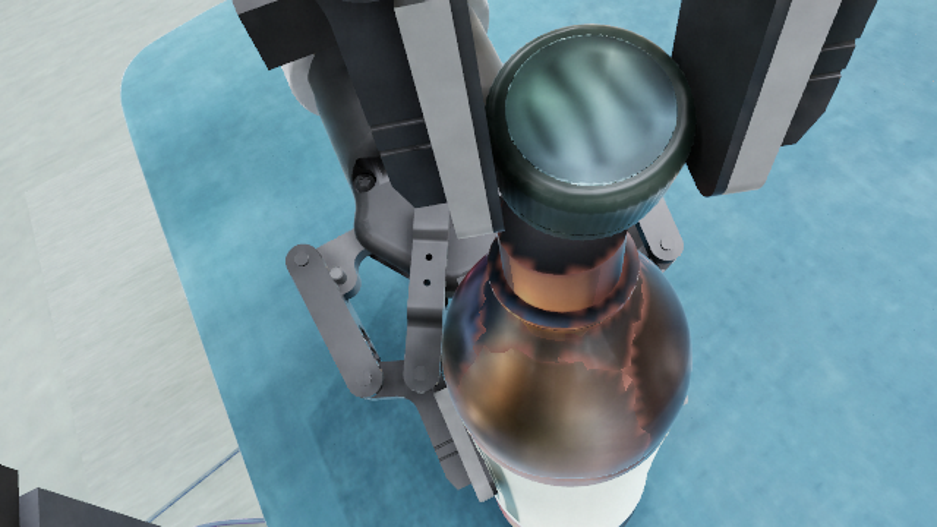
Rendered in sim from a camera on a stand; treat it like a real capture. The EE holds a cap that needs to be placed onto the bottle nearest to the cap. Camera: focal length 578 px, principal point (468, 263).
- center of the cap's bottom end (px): (579, 158)
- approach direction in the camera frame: [0.14, 0.56, 0.82]

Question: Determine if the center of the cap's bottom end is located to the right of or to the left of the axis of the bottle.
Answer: right

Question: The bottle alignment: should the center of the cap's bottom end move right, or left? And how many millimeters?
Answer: 3.2 mm left
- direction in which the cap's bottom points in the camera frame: [0.09, 0.27, 0.96]

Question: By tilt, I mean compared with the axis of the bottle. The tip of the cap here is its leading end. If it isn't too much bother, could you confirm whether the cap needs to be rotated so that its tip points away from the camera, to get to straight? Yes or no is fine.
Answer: No

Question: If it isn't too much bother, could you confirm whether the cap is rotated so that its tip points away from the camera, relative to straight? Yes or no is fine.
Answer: Yes
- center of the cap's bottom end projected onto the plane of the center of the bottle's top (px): (577, 229)
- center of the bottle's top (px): (561, 219)

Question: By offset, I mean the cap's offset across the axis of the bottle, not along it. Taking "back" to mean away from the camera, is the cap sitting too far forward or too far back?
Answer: too far forward

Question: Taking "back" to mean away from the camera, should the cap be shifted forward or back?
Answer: back
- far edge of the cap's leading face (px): (581, 80)
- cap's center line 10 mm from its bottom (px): (585, 127)
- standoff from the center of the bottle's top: 19.1 mm
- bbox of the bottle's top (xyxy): [496, 171, 629, 274]
